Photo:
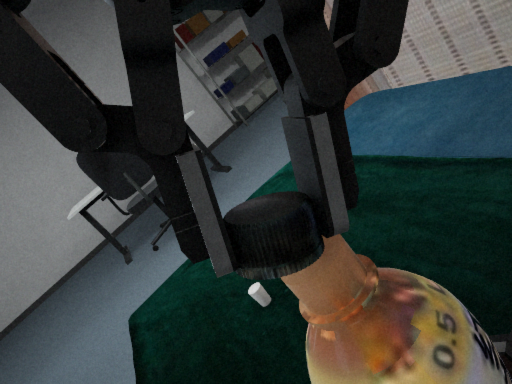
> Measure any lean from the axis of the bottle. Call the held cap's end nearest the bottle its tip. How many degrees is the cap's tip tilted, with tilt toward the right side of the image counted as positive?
-23°

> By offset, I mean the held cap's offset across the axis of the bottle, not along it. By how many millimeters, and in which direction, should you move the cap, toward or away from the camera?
2 mm away from the camera

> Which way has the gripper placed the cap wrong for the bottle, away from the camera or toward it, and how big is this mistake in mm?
Toward the camera, 2 mm.

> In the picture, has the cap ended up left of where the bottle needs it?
Yes

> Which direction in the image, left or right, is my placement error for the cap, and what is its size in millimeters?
Left, 8 mm
